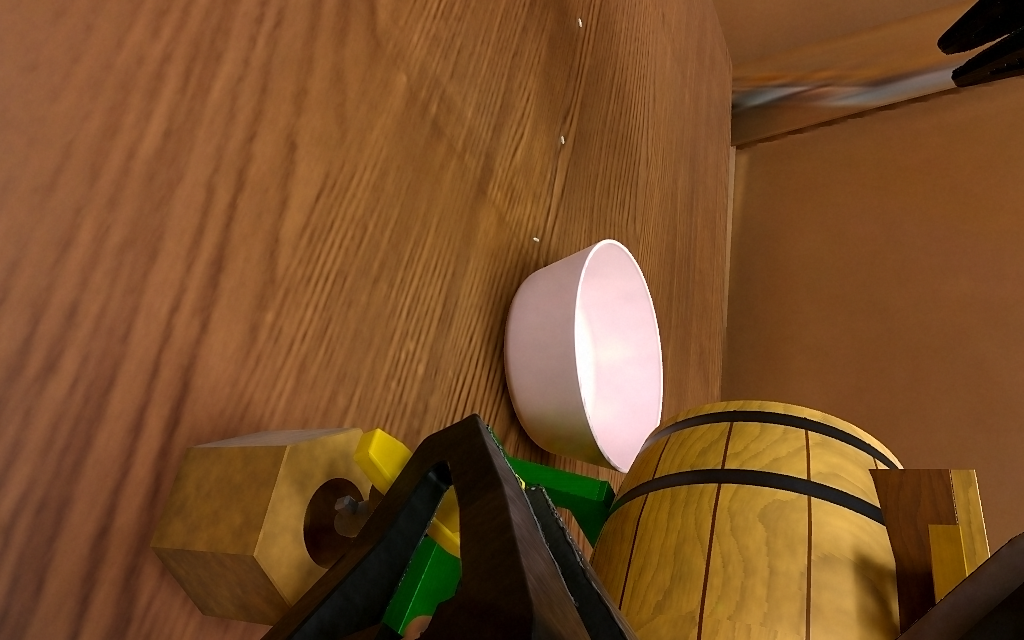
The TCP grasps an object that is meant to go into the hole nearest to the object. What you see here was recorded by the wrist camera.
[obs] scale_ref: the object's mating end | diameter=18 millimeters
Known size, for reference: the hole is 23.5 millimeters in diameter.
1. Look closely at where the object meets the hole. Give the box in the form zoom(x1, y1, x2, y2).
zoom(240, 350, 530, 640)
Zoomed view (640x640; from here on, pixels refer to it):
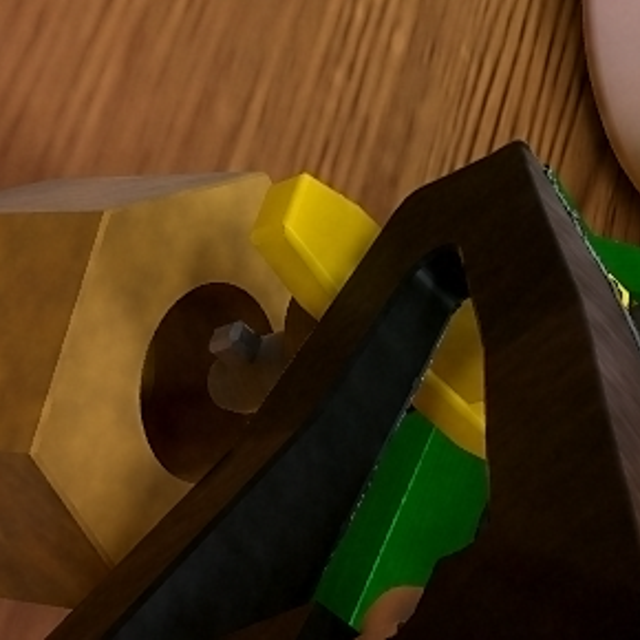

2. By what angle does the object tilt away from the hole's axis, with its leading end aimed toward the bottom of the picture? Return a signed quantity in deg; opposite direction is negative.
14

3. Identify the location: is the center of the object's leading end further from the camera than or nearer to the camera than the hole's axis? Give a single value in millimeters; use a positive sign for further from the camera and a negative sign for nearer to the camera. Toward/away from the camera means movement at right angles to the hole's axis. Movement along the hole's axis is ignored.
-1
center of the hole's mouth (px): (212, 381)
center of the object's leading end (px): (223, 384)
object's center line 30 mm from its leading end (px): (418, 324)
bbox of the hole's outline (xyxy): [140, 282, 278, 483]
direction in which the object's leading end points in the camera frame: [-0.83, 0.35, 0.44]
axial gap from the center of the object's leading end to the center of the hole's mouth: 3 mm
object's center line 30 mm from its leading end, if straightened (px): (427, 394)
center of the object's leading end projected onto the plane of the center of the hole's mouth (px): (203, 383)
